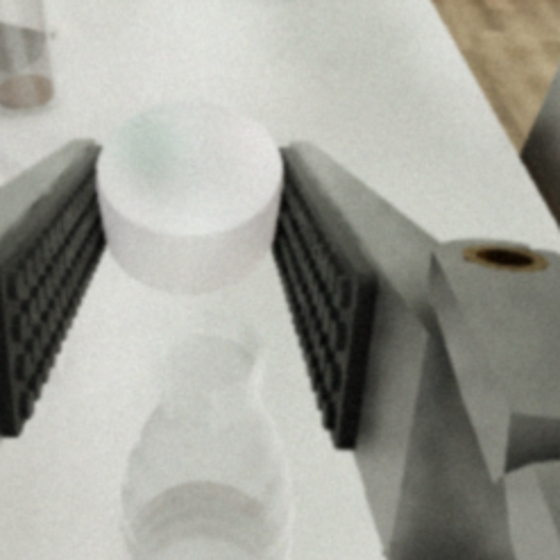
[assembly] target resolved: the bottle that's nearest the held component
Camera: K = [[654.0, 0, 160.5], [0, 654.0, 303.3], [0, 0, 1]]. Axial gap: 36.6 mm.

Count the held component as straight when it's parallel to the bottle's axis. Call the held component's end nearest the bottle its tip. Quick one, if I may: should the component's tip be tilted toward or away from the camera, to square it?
Toward
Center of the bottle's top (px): (208, 347)
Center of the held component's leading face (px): (188, 230)
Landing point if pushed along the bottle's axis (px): (188, 347)
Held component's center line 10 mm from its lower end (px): (189, 196)
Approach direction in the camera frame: [0.03, 0.68, 0.73]
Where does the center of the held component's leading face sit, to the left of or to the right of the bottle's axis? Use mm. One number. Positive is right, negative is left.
-4.6
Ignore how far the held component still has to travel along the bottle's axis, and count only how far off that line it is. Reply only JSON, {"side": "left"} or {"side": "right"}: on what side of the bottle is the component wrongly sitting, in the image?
{"side": "left"}
